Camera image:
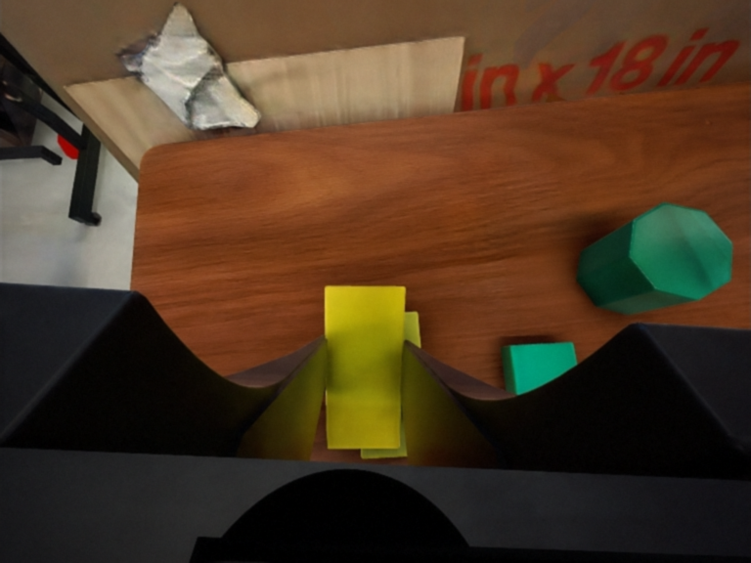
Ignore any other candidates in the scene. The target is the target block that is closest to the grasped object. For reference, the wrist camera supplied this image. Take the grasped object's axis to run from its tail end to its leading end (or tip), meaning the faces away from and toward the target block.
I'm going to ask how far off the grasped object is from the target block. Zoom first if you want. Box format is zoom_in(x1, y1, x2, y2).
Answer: zoom_in(250, 240, 530, 520)
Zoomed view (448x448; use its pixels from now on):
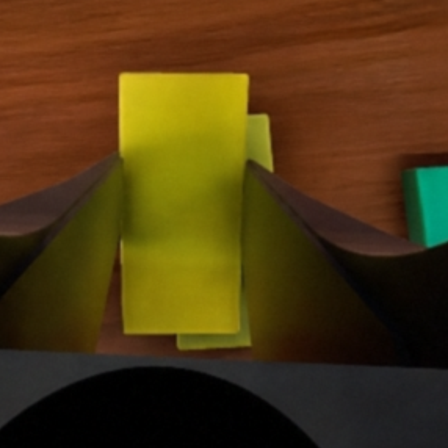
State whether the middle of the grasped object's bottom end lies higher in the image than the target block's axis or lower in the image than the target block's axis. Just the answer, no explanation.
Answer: Higher
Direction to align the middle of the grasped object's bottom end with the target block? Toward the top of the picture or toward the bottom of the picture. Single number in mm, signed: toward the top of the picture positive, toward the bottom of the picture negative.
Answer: -5
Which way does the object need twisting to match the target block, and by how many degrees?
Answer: Counterclockwise, 3°
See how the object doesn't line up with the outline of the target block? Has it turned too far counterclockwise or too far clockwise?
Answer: clockwise
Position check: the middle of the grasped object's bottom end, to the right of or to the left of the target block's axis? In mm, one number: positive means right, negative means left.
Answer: -11
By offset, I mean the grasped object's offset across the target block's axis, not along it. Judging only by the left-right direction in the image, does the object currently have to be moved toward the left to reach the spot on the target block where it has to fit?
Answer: No
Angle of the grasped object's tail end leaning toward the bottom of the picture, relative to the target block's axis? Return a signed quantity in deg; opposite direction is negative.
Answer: 0
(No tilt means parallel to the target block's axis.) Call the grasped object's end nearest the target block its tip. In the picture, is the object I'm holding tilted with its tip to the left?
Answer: Yes
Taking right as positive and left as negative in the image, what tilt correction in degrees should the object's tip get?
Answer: 4°
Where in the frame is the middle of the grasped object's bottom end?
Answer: (183, 207)
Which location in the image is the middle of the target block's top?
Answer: (224, 226)
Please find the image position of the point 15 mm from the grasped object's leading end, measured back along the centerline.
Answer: (183, 208)
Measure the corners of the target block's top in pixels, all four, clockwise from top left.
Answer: (165, 118), (269, 111), (290, 346), (175, 352)
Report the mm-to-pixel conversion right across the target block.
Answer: 3.7
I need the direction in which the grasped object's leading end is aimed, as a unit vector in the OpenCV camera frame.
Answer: [-0.04, 0.25, 0.97]
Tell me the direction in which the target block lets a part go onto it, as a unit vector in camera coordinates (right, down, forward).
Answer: [0.04, 0.24, 0.97]
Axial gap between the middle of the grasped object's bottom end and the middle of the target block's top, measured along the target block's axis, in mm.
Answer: Hard to tell when looking along the axis: roughly 0 to 13 mm. A look from the side would help.
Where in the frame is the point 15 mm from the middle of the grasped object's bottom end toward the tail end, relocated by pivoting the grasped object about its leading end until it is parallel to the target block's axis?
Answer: (178, 208)
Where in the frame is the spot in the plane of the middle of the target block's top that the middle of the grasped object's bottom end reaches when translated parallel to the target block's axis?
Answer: (184, 207)
